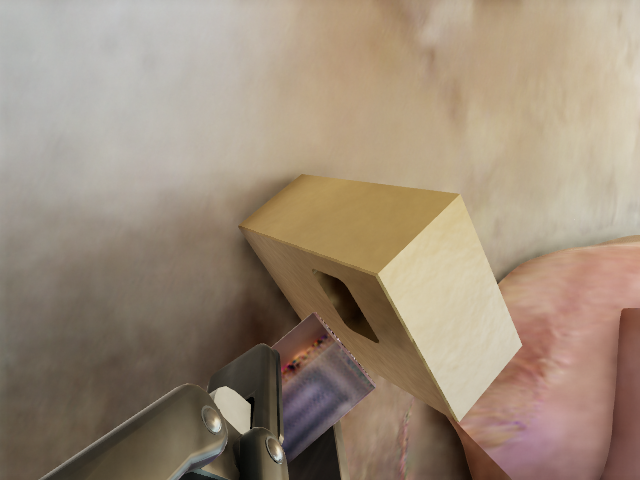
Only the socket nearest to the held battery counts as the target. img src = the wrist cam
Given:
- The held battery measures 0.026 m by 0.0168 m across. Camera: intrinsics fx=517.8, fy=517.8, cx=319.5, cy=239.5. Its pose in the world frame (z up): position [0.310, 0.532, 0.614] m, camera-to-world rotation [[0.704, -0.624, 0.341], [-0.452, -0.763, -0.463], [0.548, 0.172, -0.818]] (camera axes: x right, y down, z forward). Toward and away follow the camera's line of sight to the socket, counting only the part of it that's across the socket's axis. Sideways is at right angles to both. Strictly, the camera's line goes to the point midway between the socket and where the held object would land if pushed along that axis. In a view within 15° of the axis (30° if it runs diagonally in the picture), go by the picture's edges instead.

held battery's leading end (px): (345, 348)
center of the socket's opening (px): (345, 306)
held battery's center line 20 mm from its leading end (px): (293, 393)
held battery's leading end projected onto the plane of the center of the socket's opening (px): (366, 327)
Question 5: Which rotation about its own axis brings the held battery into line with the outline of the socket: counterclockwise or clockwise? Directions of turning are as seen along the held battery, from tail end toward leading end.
clockwise
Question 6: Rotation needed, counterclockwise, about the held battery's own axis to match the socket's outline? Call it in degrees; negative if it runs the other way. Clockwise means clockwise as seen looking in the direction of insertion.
-3
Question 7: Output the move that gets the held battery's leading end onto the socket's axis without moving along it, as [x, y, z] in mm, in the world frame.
[0.0, 6.5, -6.2]
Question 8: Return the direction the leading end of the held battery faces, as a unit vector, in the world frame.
[0.96, 0.10, 0.25]
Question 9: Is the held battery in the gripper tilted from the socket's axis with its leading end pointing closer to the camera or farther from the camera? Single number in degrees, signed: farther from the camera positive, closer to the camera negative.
-15
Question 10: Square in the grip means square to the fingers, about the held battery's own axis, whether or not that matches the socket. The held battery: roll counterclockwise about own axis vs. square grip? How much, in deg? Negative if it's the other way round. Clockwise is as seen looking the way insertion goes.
-4
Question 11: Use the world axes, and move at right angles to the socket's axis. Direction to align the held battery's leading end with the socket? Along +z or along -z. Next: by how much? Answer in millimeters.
-z, 6.2 mm
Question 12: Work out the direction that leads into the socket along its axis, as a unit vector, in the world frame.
[1.00, 0.00, 0.00]
